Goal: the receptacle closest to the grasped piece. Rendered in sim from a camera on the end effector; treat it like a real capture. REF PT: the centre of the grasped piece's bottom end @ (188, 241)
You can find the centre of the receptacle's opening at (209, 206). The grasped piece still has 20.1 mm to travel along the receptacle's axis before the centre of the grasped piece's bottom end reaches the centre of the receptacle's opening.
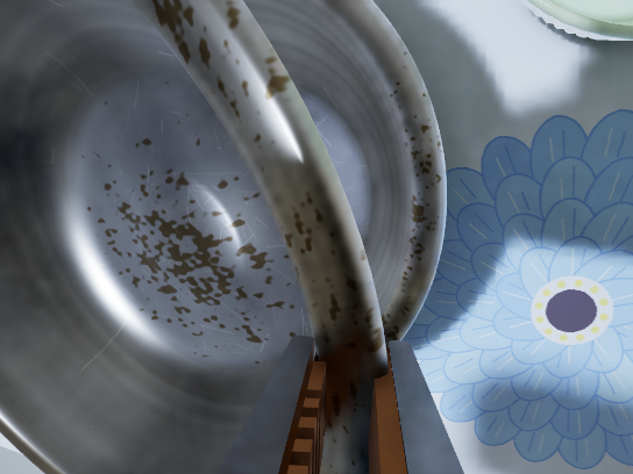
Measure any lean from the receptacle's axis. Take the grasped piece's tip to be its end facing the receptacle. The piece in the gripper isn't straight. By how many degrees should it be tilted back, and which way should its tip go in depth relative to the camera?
8°, tip away from the camera
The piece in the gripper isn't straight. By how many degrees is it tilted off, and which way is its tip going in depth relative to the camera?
8°, tip toward the camera
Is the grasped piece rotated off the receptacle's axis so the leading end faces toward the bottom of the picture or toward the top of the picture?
up
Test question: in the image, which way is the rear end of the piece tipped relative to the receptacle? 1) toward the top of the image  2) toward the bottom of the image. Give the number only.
2
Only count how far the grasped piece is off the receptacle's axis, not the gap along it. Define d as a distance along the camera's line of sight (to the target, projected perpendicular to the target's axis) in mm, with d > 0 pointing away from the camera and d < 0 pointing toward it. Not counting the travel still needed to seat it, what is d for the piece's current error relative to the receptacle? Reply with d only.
-3
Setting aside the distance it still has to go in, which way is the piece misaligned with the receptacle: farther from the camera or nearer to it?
Nearer
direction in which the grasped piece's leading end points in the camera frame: [0.39, -0.40, 0.83]
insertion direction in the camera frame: [0.28, -0.27, 0.92]
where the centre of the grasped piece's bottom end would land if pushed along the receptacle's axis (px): (222, 233)
